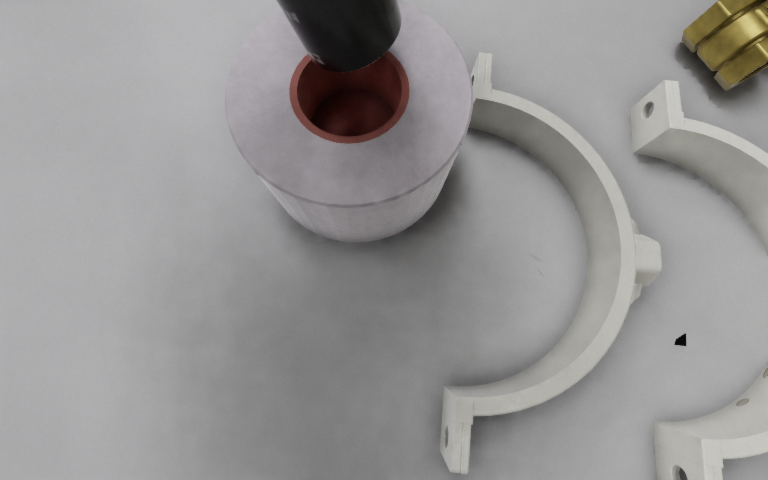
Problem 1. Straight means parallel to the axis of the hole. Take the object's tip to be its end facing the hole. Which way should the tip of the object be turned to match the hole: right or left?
Left
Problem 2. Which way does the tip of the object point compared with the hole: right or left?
Right
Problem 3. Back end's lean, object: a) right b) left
b
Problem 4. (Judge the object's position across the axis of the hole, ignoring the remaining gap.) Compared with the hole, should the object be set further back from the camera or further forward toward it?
Further forward
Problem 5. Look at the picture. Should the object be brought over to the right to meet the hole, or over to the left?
left
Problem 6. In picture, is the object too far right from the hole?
Yes
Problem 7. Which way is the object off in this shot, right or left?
It's off to the right.
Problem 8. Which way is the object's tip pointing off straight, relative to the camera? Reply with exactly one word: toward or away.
toward
